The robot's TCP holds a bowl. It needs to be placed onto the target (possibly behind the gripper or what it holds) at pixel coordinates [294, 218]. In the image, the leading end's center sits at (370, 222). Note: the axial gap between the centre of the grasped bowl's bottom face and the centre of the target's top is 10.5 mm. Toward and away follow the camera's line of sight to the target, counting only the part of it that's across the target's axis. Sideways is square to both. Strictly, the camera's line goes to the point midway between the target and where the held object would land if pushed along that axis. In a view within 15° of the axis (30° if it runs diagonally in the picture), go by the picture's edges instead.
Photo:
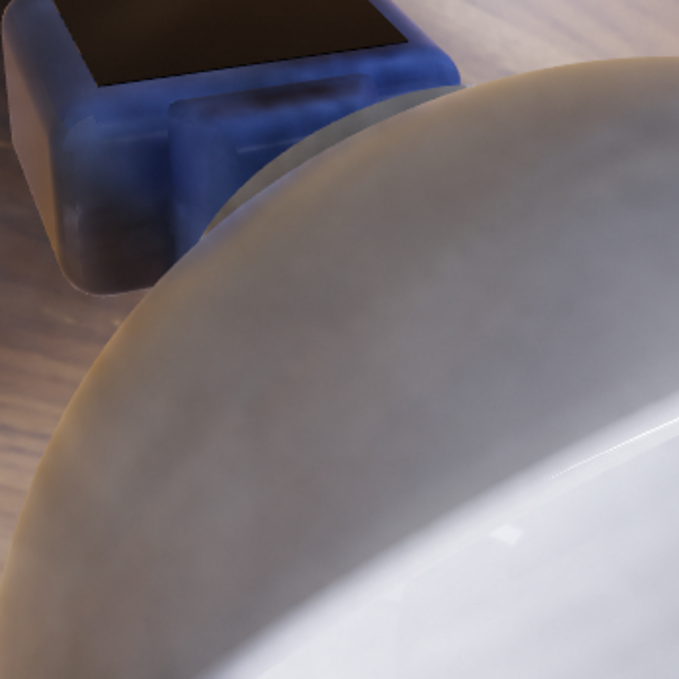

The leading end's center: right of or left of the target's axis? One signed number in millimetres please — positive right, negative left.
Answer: +8.5

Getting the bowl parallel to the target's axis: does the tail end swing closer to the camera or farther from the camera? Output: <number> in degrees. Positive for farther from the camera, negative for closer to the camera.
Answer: -22

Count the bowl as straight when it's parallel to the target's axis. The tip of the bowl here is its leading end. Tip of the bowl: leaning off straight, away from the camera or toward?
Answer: Toward

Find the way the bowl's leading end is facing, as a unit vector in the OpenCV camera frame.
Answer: [-0.40, -0.76, 0.52]

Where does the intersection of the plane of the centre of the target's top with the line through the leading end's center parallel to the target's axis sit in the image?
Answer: (342, 185)

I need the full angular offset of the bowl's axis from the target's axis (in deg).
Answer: 22°
